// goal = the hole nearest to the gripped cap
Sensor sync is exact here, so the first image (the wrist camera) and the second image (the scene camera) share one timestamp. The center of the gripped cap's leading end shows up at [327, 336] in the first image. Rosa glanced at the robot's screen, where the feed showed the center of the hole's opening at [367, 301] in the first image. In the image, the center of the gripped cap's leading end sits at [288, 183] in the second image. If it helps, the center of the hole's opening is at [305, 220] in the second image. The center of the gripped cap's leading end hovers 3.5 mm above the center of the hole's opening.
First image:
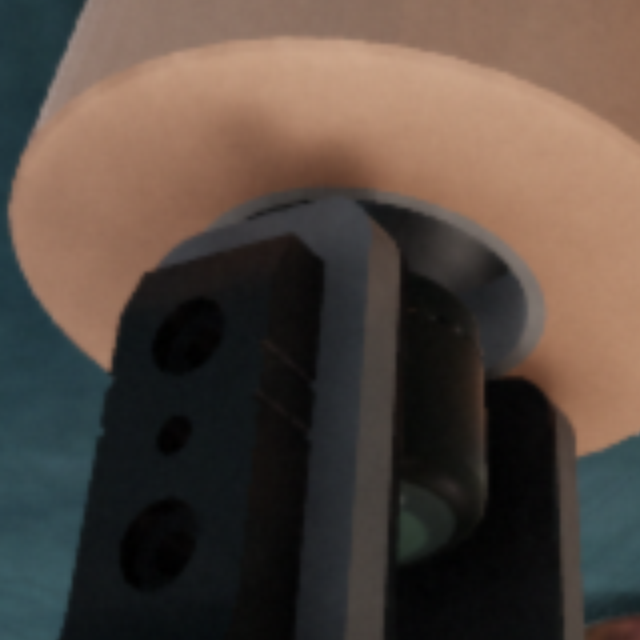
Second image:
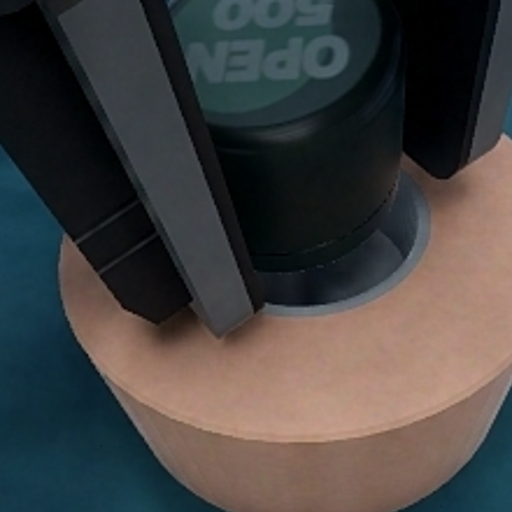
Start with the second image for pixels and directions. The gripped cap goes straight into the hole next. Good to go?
Not yet. Tilt the gripped cap's rear end 4° to the right and 8° further from the camera, pivoting on its leading end. Shift the gripped cap 1.9 mm to the right and 3.3 mm nearer to the camera. Then push it straight in.
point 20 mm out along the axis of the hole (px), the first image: [332, 487]
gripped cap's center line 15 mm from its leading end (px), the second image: [270, 75]
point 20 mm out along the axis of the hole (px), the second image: [295, 62]
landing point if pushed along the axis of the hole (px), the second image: [290, 205]
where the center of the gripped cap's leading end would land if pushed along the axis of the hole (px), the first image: [333, 306]
